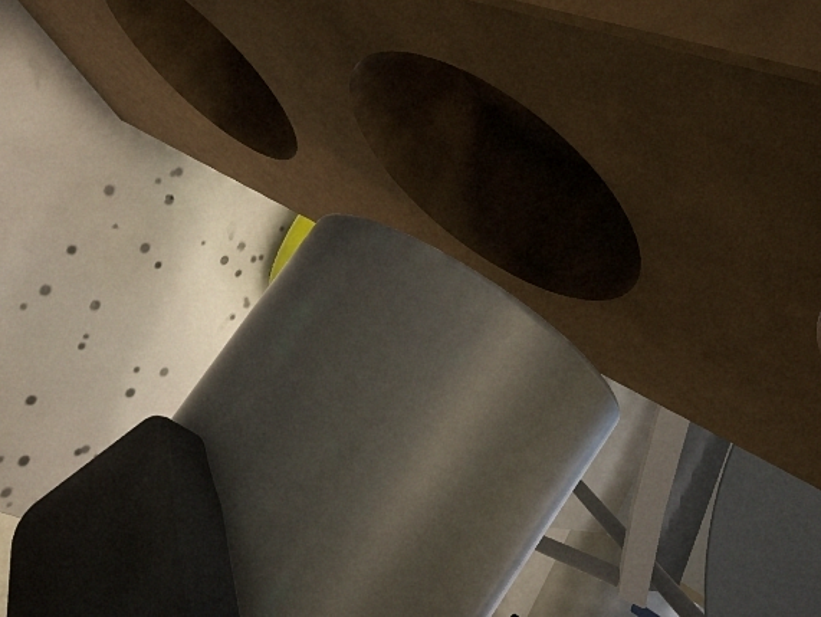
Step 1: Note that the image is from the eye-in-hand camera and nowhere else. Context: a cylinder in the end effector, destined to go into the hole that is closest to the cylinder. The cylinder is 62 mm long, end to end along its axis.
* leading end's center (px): (467, 314)
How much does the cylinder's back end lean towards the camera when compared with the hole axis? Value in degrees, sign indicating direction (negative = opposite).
-4.2
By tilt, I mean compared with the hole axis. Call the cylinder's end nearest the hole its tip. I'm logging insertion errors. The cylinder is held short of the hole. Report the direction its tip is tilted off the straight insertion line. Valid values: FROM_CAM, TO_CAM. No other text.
TO_CAM
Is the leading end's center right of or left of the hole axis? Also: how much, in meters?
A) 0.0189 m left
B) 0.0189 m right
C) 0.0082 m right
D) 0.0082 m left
C
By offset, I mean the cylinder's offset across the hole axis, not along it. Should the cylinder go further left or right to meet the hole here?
left
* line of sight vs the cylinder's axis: 78.4°
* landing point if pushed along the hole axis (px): (535, 225)
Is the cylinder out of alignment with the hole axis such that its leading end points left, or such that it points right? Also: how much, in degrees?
left, 3.5°
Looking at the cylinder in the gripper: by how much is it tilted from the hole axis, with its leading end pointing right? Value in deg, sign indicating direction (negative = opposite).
-3.5
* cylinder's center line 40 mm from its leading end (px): (275, 600)
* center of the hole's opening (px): (483, 187)
